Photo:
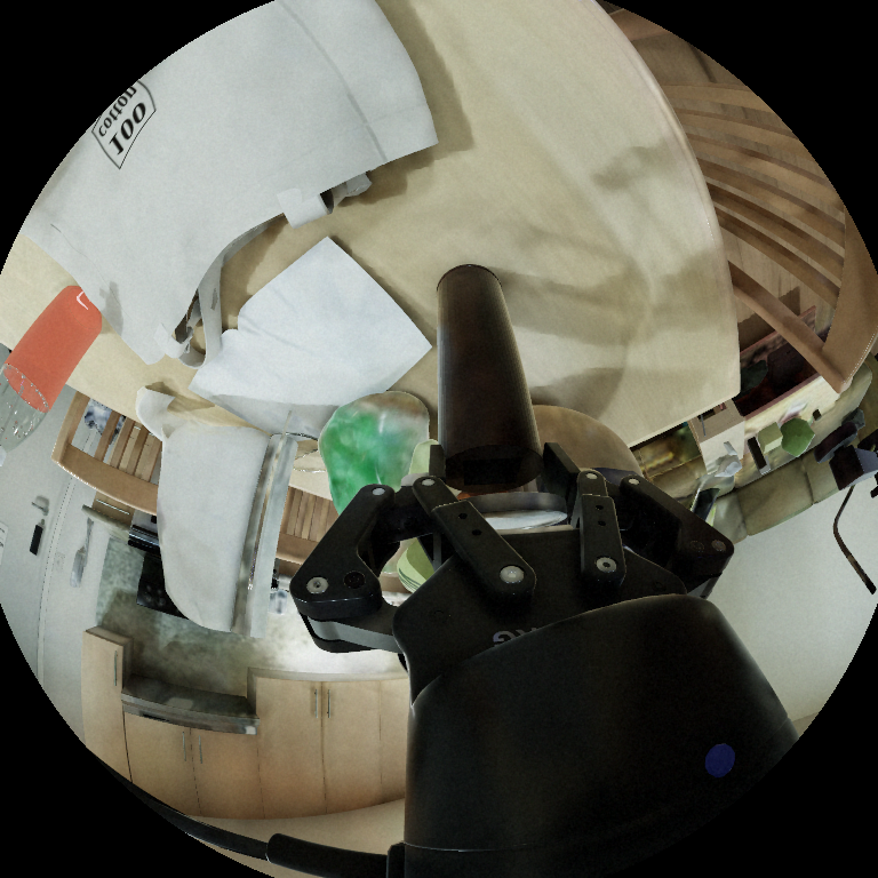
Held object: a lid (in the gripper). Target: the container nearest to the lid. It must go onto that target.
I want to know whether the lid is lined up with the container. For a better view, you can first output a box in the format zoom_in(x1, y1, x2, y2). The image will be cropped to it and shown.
zoom_in(390, 390, 620, 620)
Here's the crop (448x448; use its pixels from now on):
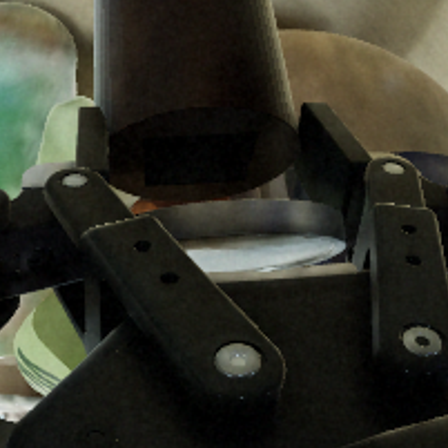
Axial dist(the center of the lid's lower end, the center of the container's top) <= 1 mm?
no
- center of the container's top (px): (198, 161)
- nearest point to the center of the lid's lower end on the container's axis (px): (205, 245)
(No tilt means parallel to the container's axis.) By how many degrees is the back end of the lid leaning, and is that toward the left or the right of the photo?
1.9°, toward the left.
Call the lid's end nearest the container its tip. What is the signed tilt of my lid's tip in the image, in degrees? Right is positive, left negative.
1.9°
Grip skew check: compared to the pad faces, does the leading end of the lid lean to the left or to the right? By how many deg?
0.6 degrees right
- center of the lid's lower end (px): (222, 231)
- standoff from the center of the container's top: 2.3 cm
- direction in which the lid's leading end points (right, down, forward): [0.00, -0.91, 0.42]
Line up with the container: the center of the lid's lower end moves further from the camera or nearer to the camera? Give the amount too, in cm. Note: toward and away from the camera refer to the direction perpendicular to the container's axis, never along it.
0.9 cm further
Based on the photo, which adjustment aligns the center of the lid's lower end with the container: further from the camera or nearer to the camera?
further
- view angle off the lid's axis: 77.8 degrees
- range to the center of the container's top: 16.6 cm
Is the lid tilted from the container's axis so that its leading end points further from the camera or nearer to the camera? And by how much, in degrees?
7.6 degrees nearer
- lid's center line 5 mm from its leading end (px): (223, 252)
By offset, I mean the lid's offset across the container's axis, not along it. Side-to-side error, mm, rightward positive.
4 mm
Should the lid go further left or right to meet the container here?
left
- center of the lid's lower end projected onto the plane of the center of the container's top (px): (213, 142)
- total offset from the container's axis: 1.0 cm
